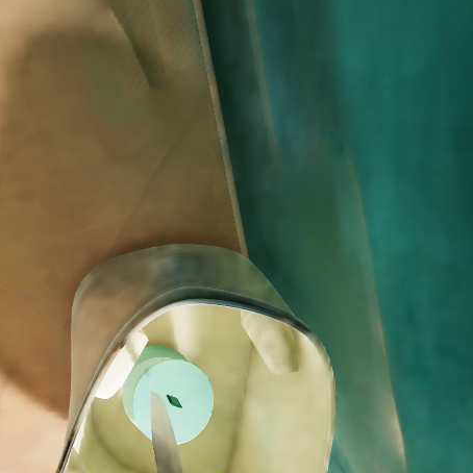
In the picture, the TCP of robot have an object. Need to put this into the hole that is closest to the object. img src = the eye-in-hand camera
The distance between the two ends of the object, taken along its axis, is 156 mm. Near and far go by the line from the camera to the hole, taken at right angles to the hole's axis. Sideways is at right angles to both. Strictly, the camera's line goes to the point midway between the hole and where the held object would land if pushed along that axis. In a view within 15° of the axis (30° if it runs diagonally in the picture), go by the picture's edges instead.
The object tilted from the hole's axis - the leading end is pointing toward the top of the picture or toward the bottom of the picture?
up
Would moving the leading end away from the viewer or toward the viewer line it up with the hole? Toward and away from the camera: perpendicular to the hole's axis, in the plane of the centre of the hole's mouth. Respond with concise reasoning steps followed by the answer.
Leading end at (157, 395), hole at (174, 401)
Gap along the axis ≈ 6.3 mm
Pushed straight in, it lands at (154, 394)
Its miss has a component of 20.8 px toward the viewer
Scale that way ≈ 1.8 px/mm
Offset = 20.8 / 1.8 = 11.6 mm
=> away
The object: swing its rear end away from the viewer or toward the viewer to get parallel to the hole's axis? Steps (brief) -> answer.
Leading end at (157, 395)
50 mm back along its center line: (159, 415)
If it were straight, that would be at (184, 408)
The difference has a component of 18.8 px toward the viewer
At about 2.35 px/mm, that's 18.8 / 2.35 = 8.0 mm
Its rear end leans asin(8.0 / 50) = 9° that way, so its leading end points away from the viewer
=> away
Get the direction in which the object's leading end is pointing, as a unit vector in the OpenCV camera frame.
[-0.12, 0.06, 0.99]
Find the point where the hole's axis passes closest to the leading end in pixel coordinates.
(177, 403)
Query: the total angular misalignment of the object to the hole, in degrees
12°
